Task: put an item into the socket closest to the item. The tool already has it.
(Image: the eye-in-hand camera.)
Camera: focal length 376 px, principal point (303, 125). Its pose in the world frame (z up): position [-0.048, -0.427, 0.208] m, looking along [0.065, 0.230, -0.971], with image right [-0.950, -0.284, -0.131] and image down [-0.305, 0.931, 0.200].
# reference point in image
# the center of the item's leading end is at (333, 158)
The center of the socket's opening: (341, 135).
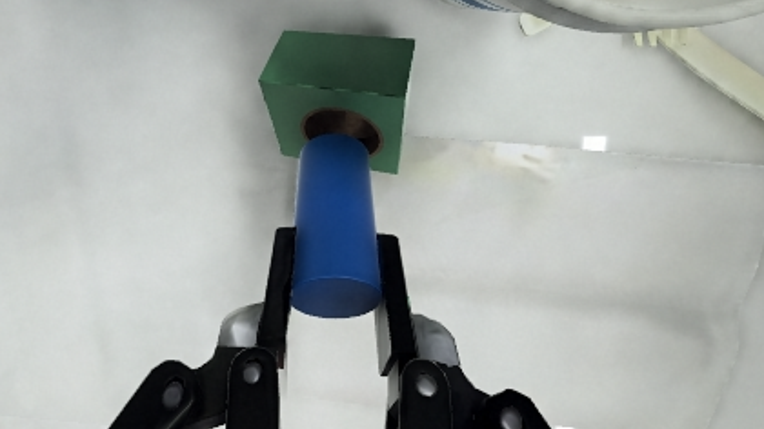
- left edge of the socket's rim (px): (304, 125)
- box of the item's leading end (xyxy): [299, 133, 368, 180]
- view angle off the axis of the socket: 54°
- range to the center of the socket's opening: 16.5 cm
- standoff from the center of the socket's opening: 9.7 mm
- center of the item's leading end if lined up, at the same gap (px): (335, 153)
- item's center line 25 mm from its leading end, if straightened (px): (318, 209)
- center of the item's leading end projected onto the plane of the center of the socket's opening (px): (339, 140)
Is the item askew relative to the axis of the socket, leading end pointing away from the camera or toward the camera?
away
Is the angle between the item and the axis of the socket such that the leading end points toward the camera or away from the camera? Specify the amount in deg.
12° away
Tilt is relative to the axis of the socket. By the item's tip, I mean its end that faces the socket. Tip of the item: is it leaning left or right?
Left.
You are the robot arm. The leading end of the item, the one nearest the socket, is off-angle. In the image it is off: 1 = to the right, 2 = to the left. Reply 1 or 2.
2
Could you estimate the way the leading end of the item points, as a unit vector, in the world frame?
[0.20, -0.46, -0.87]
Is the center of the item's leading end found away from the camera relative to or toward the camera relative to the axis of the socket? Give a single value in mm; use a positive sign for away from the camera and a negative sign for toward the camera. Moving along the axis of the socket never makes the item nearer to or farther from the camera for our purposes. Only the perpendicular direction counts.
3.7
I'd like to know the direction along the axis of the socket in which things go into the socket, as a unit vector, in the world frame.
[0.00, -0.65, -0.76]
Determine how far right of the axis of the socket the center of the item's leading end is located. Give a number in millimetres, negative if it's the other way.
-0.2
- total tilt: 17°
